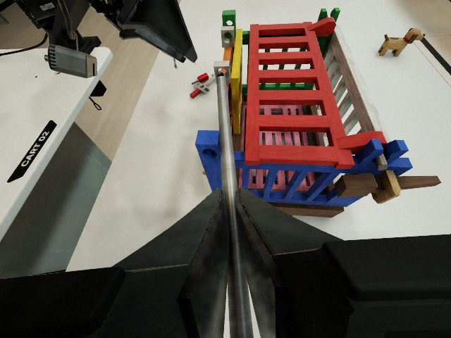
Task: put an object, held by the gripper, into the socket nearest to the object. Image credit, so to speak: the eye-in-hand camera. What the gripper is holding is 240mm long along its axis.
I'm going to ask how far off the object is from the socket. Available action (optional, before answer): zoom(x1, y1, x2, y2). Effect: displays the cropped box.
zoom(160, 30, 260, 130)
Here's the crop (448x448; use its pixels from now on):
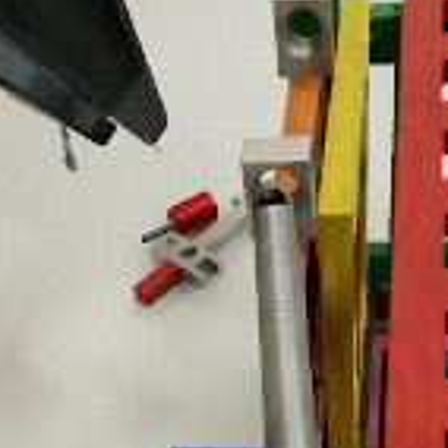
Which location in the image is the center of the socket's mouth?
(278, 193)
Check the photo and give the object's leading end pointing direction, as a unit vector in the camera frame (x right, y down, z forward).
[-0.06, -0.82, 0.57]
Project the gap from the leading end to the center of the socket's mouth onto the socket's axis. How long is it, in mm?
4.0 mm
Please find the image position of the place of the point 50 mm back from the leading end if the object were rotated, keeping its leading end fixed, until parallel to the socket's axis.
(241, 370)
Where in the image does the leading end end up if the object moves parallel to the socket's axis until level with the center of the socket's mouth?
(273, 178)
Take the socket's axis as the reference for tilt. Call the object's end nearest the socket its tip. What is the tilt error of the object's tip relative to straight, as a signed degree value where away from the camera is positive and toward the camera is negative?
+7°
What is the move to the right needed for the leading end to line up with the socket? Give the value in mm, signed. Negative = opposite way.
1.5
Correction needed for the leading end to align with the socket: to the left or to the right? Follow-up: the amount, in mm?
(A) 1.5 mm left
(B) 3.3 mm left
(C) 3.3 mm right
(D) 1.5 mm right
D
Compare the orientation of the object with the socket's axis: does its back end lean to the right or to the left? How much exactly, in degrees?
Right, 7°
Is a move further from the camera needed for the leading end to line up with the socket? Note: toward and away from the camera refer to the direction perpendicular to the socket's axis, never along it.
Yes
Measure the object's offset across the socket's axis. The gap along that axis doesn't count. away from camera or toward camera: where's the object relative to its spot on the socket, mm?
toward camera, 3.1 mm
